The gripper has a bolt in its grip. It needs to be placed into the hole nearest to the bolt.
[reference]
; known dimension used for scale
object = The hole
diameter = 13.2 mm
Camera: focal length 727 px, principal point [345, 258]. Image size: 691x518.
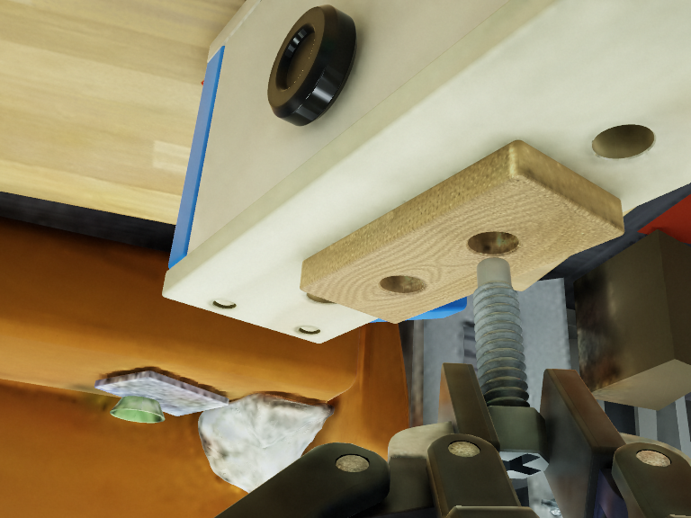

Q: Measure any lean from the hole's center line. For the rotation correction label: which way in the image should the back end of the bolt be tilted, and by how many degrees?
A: Left, 2°

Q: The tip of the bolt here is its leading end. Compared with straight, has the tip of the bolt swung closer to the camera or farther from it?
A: farther

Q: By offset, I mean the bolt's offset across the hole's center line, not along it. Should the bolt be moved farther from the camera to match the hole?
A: Yes
